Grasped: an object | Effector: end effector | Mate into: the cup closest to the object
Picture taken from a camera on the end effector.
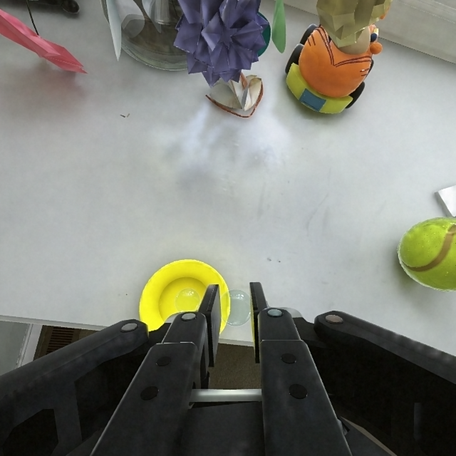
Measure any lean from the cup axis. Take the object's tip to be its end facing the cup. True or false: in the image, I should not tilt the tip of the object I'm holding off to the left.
False
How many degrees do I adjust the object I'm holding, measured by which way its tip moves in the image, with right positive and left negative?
-15.0°
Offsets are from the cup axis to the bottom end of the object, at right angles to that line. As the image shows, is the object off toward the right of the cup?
Yes
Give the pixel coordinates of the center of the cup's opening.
(186, 304)
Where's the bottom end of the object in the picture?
(235, 306)
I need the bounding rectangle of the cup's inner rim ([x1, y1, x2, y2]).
[142, 262, 227, 350]
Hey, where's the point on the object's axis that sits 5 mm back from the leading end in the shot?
(235, 308)
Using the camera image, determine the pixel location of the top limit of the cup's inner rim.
(188, 262)
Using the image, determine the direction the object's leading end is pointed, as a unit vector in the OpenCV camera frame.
[0.06, 0.16, 0.99]
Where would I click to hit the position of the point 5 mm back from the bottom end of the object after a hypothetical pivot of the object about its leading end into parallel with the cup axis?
(237, 307)
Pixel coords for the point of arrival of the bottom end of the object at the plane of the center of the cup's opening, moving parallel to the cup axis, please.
(225, 304)
